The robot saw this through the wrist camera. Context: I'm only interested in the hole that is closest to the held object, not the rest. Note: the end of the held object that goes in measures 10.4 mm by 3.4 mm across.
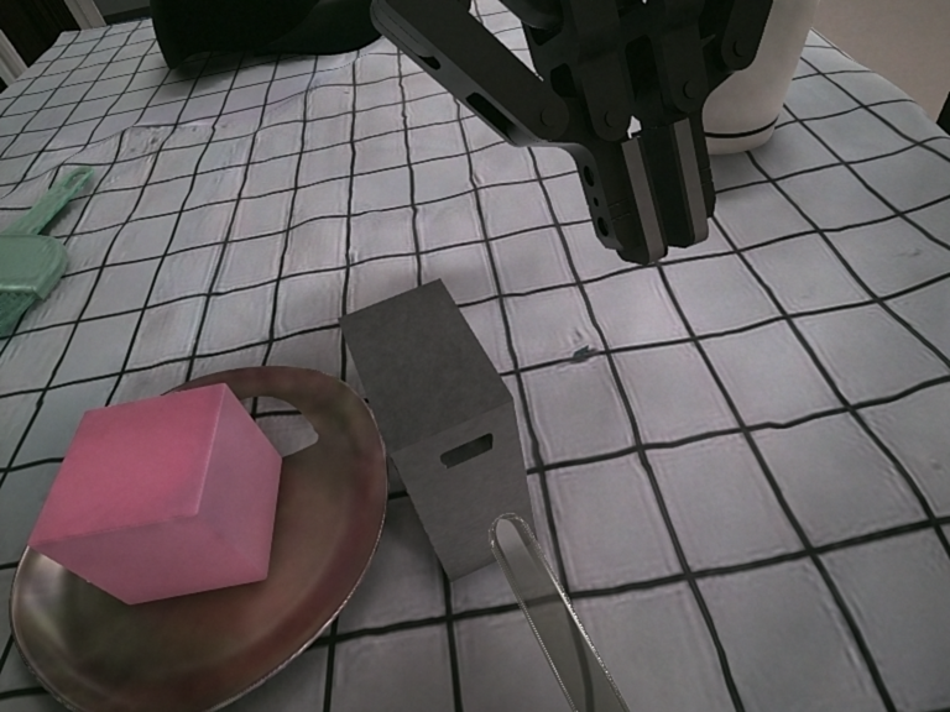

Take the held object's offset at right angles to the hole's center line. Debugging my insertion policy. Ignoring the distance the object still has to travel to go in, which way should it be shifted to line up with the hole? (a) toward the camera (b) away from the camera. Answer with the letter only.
a
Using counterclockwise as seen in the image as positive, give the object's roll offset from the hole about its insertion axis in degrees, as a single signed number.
19
